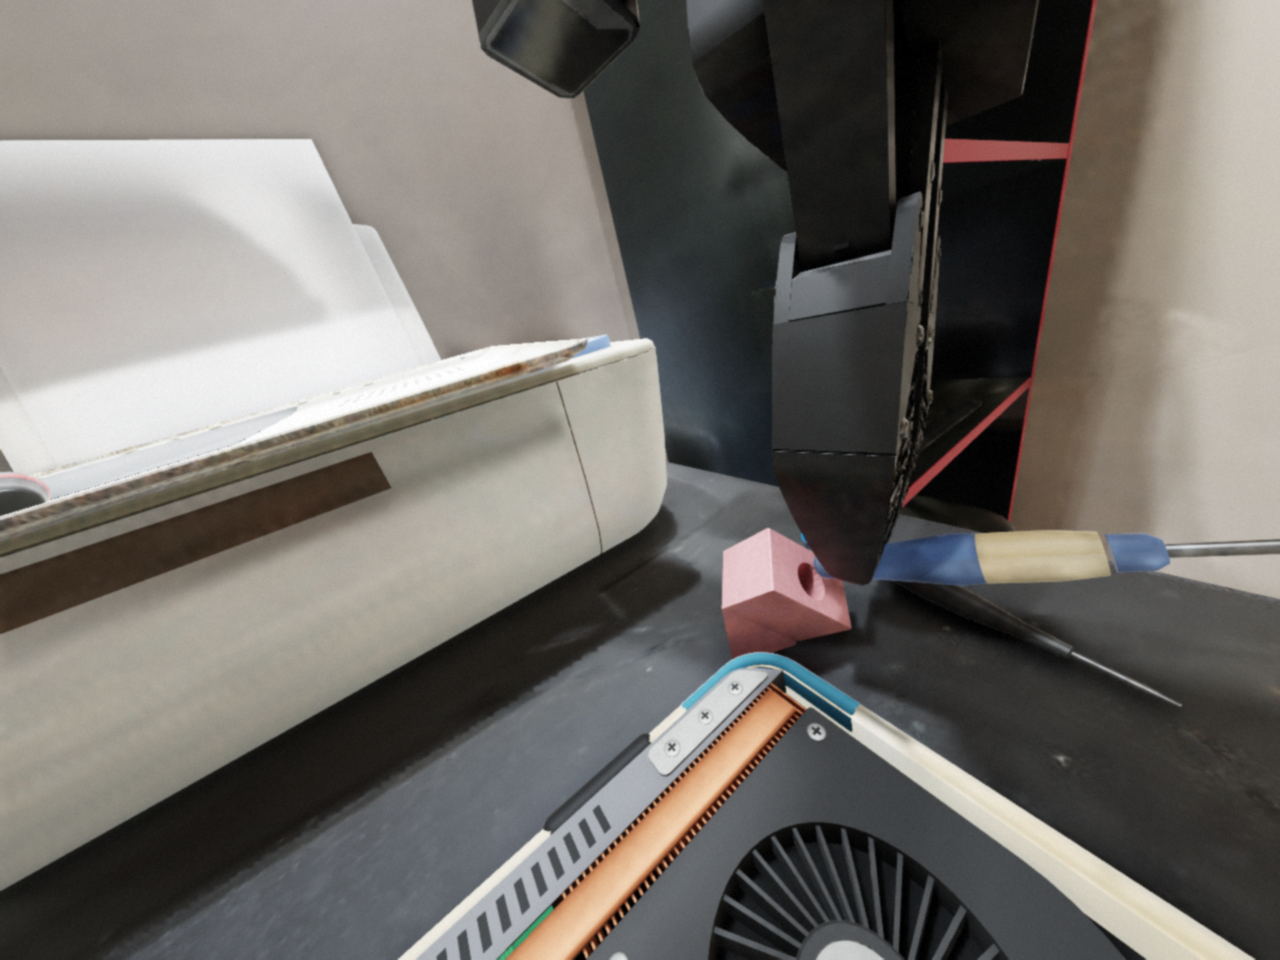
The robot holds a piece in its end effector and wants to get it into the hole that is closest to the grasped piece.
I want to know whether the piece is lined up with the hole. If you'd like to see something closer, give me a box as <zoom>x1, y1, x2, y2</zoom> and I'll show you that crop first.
<zoom>730, 490, 930, 690</zoom>
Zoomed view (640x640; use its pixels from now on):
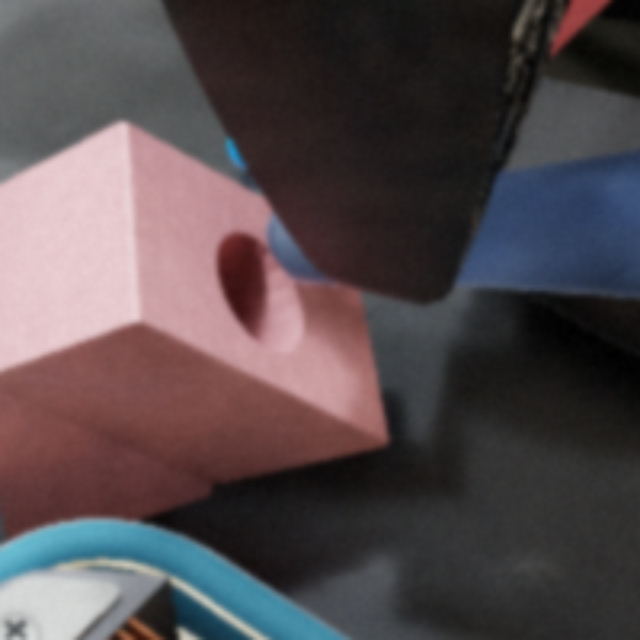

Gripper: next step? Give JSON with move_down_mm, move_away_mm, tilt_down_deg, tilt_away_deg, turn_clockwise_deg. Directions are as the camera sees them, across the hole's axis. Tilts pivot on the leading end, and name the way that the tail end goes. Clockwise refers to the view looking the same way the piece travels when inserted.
{"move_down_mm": 4.4, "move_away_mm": -4.7, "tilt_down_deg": -18, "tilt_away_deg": -7, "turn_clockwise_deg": 0}
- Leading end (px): [275, 239]
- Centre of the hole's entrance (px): [260, 290]
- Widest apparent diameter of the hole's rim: 132 px
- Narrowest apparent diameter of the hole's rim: 67 px
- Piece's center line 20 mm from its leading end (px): [480, 231]
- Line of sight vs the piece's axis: 67°
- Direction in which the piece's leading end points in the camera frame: [-0.67, 0.20, 0.71]
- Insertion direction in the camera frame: [-0.52, 0.48, 0.71]
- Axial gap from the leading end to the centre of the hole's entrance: 0.16 cm
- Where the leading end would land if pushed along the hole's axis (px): [263, 243]
